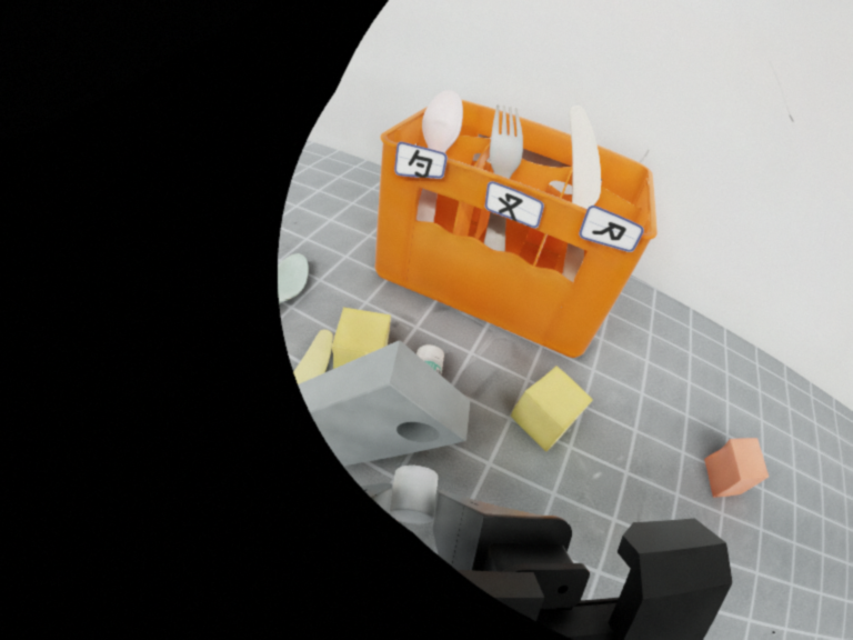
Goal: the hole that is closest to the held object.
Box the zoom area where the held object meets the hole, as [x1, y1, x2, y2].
[330, 390, 500, 560]
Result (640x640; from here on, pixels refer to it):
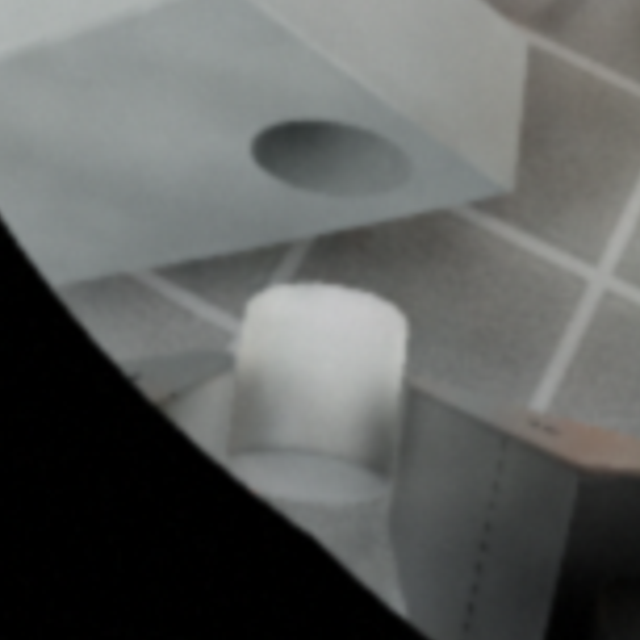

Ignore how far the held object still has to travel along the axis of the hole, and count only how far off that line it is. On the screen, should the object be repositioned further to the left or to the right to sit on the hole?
It should be repositioned further to the left.

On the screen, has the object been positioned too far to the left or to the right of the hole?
It has been positioned too far to the right.

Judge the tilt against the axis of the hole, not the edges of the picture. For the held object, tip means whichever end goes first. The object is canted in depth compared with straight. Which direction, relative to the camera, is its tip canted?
Away from the camera

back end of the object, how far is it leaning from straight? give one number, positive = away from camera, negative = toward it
-4°

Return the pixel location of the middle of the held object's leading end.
(327, 317)

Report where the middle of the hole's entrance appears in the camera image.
(331, 160)

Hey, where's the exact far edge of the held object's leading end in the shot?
(321, 348)

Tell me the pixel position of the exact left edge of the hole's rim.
(250, 146)

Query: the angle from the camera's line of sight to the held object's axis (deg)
65°

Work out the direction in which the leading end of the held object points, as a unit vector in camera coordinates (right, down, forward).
[0.11, -0.69, 0.72]

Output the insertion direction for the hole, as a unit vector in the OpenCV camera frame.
[0.14, -0.73, 0.67]

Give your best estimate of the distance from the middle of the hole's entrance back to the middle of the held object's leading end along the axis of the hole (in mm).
22 mm

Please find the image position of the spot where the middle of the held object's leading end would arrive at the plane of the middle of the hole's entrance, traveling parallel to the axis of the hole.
(352, 163)
